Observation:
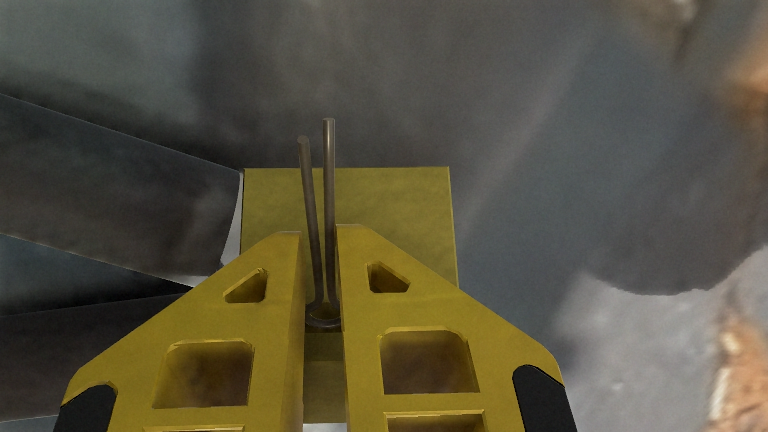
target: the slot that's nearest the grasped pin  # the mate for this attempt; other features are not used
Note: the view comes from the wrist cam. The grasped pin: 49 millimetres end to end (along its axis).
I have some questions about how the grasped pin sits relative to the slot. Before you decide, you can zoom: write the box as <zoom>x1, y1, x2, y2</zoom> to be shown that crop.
<zoom>220, 180, 440, 400</zoom>
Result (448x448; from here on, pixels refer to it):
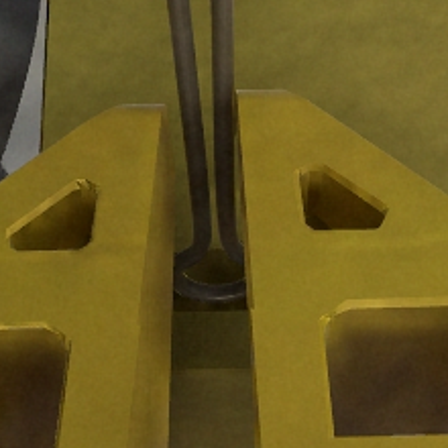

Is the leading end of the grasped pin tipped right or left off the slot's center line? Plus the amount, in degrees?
0 degrees

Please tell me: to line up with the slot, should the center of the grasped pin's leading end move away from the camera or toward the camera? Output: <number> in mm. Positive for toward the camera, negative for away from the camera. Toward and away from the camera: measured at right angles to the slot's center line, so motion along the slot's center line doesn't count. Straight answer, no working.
-3

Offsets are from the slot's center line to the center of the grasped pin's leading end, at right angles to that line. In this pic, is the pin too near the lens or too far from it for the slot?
Too near

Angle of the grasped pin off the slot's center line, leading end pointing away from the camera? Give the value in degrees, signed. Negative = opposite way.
-8

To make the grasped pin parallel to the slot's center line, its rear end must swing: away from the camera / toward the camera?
Toward
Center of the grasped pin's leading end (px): (219, 298)
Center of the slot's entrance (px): (236, 278)
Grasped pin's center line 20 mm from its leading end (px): (209, 159)
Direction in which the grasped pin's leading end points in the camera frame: [-0.02, 0.60, 0.80]
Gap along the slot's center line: 3 mm
